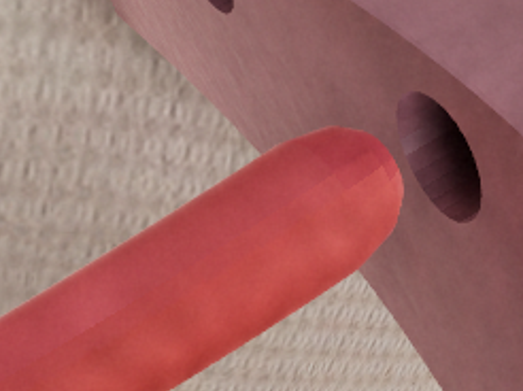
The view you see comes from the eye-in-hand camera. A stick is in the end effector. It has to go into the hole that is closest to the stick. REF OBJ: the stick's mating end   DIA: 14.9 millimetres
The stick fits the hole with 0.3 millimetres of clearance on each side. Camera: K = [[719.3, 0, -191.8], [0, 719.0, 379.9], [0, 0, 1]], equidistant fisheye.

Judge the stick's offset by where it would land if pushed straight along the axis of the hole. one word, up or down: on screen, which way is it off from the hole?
up

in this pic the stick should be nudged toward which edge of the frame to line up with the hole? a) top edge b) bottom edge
b

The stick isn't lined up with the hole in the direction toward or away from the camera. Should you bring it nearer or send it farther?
Farther

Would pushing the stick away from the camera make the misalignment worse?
No

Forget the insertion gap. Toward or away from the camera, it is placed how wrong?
Too much toward the camera

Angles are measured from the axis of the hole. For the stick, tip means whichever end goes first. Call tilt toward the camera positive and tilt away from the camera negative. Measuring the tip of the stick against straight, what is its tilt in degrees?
-11°

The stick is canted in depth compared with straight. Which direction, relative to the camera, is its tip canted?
Away from the camera

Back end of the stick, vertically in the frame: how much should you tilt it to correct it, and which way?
3°, up

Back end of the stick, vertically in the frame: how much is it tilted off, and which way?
3°, down

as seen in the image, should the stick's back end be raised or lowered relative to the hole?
it should be raised.
